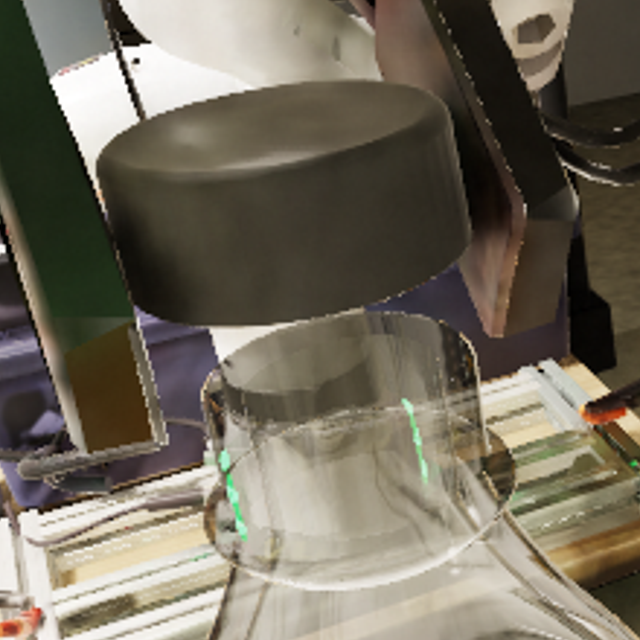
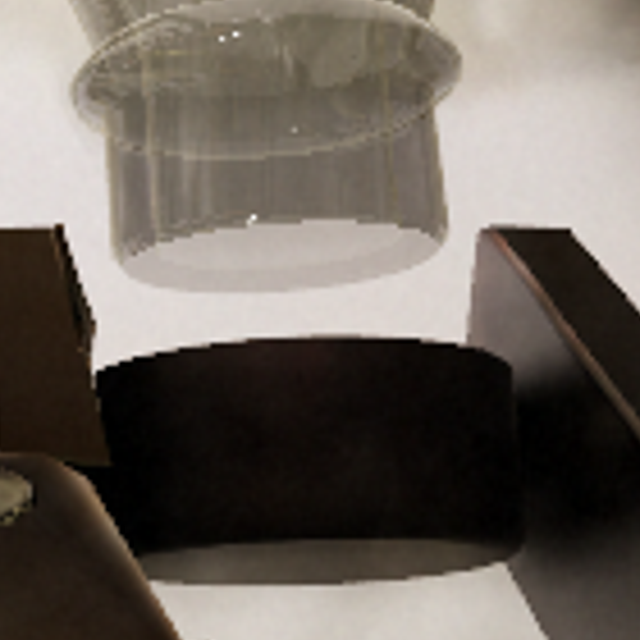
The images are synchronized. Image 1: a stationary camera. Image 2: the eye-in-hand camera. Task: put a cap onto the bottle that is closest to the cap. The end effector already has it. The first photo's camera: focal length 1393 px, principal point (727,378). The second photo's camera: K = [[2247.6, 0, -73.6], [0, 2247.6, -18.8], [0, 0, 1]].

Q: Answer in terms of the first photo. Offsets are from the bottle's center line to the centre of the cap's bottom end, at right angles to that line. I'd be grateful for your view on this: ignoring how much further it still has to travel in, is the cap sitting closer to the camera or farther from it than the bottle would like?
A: farther
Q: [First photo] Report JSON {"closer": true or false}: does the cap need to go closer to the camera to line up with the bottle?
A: {"closer": true}
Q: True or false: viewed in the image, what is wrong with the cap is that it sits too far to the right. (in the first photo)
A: False
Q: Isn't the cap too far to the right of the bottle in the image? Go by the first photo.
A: No
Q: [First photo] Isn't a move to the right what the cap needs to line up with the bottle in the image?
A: Yes
